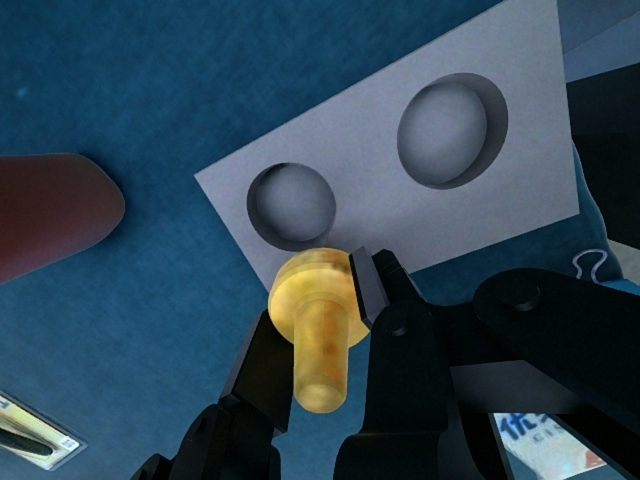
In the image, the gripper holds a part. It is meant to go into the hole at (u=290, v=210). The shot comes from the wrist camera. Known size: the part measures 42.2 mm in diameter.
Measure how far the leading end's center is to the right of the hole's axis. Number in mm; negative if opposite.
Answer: 24.8

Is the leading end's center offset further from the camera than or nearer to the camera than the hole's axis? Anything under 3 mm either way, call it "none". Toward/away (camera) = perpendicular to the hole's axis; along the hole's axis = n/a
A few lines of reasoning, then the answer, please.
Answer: Leading end at (323, 291), hole at (290, 210)
Gap along the axis ≈ 22.7 mm
Pushed straight in, it lands at (325, 266)
Its miss has a component of 43.0 px further from the camera
Scale that way ≈ 1.86 px/mm
Offset = 43.0 / 1.86 = 23.1 mm
Final answer: further
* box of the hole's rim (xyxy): [246, 162, 336, 251]
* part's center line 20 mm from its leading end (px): (321, 324)
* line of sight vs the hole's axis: 18 degrees
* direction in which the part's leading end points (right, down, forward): [0.05, -0.37, 0.93]
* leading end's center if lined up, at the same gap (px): (280, 224)
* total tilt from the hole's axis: 1 degree
